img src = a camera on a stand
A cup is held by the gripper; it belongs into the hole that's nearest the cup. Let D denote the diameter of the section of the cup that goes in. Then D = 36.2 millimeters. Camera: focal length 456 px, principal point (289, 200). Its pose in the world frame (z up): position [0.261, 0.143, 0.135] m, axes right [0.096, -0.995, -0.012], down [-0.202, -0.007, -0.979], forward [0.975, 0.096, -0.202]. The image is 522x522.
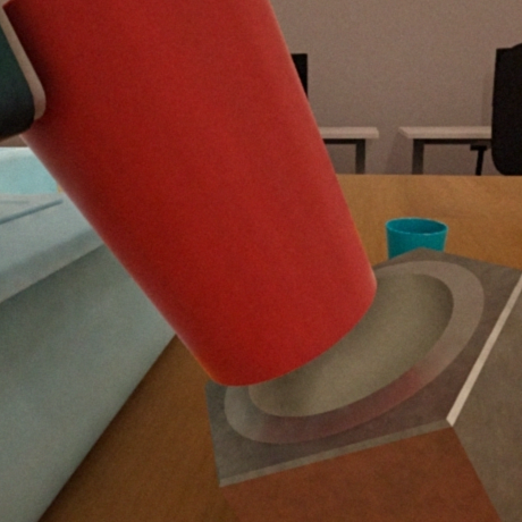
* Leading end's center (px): (290, 318)
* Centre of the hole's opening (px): (345, 333)
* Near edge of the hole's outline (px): (382, 387)
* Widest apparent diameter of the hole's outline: 226 px
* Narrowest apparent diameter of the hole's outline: 104 px
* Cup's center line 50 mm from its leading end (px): (132, 36)
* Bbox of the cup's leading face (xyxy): [207, 266, 377, 387]
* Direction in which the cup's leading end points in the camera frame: [0.46, 0.87, 0.18]
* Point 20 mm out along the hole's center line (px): (291, 232)
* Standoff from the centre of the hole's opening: 8 mm
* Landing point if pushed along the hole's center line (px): (311, 357)
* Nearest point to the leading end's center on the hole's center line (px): (325, 296)
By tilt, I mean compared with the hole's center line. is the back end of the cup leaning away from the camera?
no
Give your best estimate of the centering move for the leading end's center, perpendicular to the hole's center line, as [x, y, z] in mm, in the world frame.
[2.9, -5.7, 2.9]
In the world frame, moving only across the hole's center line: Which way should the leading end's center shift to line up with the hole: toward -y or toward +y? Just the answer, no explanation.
-y
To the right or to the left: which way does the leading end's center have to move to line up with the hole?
Right
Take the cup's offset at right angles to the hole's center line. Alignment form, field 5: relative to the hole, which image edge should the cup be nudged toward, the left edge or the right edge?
Right edge
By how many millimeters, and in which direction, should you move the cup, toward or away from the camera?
1 mm away from the camera
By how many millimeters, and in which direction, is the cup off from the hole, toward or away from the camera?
1 mm toward the camera
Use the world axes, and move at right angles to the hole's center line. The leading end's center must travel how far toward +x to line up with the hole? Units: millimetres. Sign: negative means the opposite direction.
3
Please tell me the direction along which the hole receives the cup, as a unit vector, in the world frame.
[0.00, -0.46, -0.89]
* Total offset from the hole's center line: 7 mm
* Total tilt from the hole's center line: 3°
